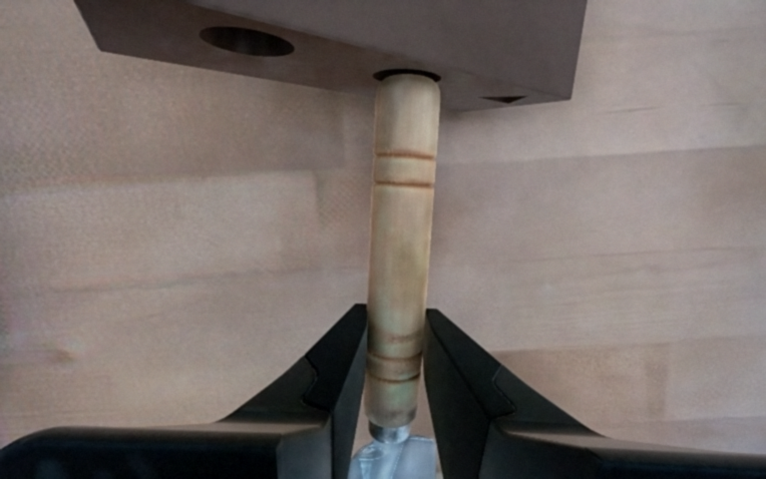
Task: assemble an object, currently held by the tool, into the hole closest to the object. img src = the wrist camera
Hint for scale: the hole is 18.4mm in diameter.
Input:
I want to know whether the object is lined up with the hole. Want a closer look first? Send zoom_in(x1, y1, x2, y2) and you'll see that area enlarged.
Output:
zoom_in(290, 10, 560, 280)
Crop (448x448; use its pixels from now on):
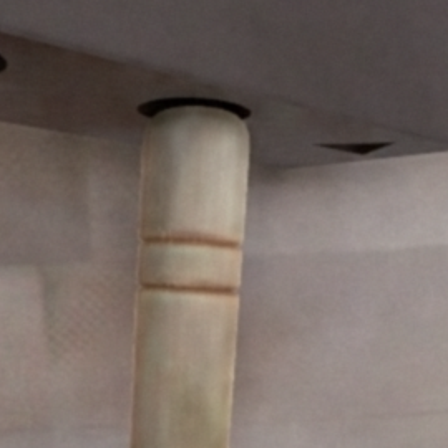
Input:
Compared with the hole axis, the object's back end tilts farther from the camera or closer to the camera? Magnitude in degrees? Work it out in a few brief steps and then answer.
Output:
If it were straight, the object would be seen about 78° from end-on
It's seen about 73° from end-on
Its back end leans 78 - 73 = 5° closer to the camera, so its leading end points farther from the camera
So: 5° closer
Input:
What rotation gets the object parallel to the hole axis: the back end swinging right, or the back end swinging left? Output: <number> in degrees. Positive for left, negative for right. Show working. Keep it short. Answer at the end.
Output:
Leading end at (196, 115)
50 mm back along its center line: (181, 420)
If it were straight, that would be at (177, 414)
The difference has a component of 4.9 px right
At about 5.7 px/mm, that's 4.9 / 5.7 = 0.9 mm
Its back end leans asin(0.9 / 50) = 1° that way, so its leading end points left
So: 1
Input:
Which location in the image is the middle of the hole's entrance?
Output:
(193, 112)
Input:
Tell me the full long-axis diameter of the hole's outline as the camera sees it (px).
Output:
115
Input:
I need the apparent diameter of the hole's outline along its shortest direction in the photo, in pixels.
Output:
27
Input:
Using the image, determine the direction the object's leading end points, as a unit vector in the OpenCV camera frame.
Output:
[0.04, -0.99, -0.14]
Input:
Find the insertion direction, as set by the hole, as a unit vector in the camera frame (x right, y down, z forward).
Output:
[0.05, -0.97, -0.22]
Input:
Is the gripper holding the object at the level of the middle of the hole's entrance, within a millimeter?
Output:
yes
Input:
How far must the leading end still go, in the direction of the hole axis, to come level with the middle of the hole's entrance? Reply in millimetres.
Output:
0.5 mm
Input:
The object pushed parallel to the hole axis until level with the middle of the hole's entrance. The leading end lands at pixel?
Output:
(197, 112)
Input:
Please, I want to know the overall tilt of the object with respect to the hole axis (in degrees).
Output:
5
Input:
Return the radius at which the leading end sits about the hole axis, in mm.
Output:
0.5
